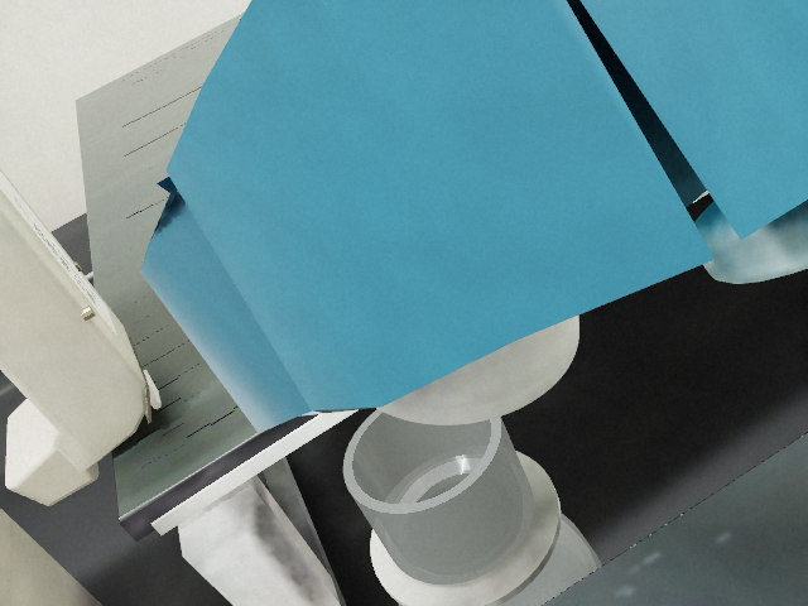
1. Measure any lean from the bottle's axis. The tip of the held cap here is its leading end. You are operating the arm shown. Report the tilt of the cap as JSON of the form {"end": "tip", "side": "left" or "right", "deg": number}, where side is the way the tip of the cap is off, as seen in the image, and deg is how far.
{"end": "tip", "side": "left", "deg": 10}

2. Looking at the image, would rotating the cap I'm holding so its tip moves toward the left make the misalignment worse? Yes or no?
Yes

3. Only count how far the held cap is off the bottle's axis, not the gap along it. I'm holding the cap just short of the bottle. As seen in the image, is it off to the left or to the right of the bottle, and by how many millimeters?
To the right, 15.3 mm

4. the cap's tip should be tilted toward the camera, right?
yes

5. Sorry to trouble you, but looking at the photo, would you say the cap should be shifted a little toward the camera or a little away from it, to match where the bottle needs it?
away

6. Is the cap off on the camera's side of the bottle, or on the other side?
the camera's side
